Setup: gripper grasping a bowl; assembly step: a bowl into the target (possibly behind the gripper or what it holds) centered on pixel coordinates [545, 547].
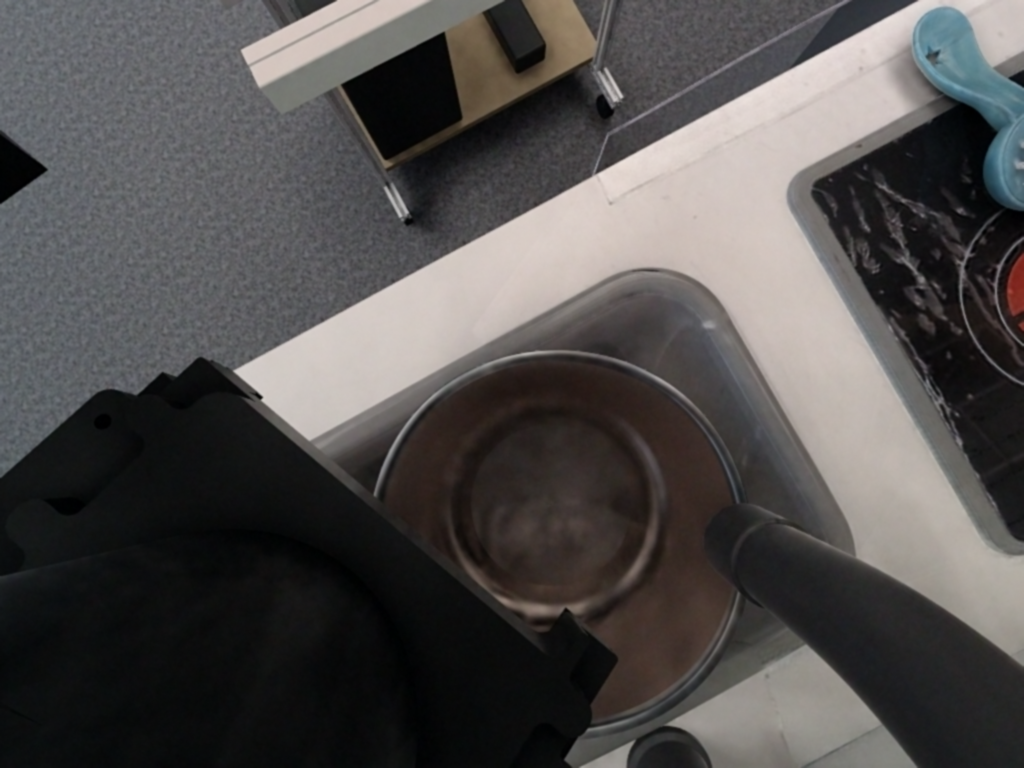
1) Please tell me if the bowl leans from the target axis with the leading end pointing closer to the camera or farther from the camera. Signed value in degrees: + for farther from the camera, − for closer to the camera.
1.1
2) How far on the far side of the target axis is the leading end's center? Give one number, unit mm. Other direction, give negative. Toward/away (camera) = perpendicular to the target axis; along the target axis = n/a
-19.9
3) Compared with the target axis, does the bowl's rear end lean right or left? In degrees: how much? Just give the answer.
Left, 1.4 degrees
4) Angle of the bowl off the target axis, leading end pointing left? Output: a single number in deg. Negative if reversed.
-1.4
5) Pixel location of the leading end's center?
[549, 504]
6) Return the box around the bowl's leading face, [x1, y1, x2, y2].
[449, 403, 652, 608]
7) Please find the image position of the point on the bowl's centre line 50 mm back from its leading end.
[555, 541]
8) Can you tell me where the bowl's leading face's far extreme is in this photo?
[570, 607]
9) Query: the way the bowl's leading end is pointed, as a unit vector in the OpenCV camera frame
[0.05, 0.05, 1.00]
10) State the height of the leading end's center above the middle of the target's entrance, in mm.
7.6 mm
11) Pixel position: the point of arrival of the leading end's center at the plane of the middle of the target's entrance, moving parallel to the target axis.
[548, 500]
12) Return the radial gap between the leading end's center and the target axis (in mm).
20.7 mm
